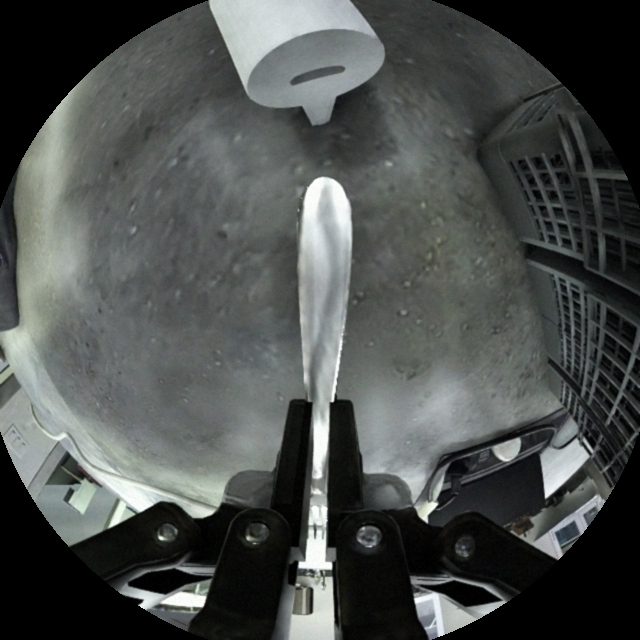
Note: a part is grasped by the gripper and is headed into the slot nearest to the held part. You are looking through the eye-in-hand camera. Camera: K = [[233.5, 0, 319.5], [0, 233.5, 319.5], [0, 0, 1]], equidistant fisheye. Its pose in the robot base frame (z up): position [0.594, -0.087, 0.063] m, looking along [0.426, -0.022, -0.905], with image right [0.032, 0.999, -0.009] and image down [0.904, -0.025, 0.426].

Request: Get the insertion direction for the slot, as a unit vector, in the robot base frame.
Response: [-0.95, -0.30, 0.00]

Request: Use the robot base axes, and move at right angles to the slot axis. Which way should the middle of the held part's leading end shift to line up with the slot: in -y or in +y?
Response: +y

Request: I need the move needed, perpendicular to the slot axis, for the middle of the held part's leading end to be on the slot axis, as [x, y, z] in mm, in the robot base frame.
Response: [-2.5, 8.0, -2.4]

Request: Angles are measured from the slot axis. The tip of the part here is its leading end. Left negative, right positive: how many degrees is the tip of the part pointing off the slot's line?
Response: 20°

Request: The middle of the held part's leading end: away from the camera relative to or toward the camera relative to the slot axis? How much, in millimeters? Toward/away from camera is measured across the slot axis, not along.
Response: toward, 3.6 mm

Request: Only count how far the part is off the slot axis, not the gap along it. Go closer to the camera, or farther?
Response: Farther.
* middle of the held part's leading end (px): (324, 177)
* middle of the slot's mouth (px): (317, 73)
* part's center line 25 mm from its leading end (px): (323, 286)
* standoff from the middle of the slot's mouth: 28.7 mm
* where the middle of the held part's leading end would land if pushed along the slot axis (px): (282, 78)
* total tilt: 20°
